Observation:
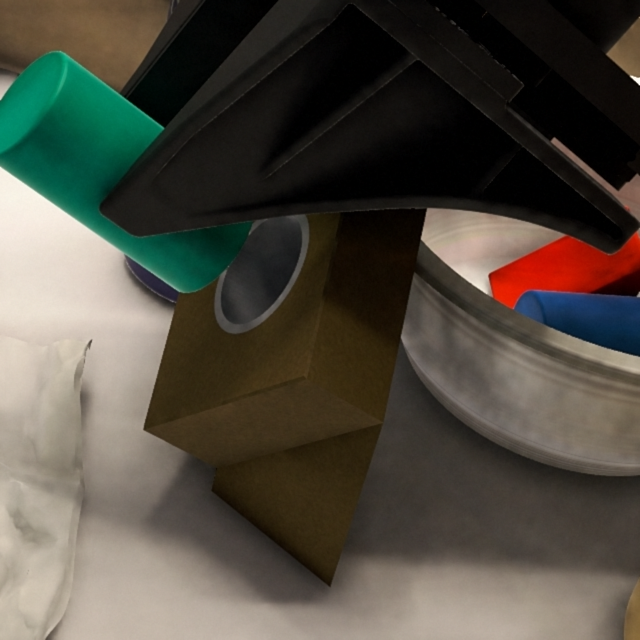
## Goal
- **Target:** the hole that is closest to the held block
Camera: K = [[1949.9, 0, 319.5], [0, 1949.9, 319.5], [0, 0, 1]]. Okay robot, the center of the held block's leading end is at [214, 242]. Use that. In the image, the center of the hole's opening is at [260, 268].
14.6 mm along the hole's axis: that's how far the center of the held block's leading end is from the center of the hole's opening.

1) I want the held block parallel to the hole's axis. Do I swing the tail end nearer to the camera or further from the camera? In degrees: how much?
Nearer, 1.5°
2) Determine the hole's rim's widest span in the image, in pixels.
123 px
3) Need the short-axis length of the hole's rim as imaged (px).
60 px
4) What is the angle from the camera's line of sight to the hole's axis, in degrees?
60.6°
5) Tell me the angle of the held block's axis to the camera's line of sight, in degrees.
63.7°
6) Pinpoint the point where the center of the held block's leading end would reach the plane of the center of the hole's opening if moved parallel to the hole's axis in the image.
[259, 268]
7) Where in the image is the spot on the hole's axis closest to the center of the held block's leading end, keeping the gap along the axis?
[215, 241]
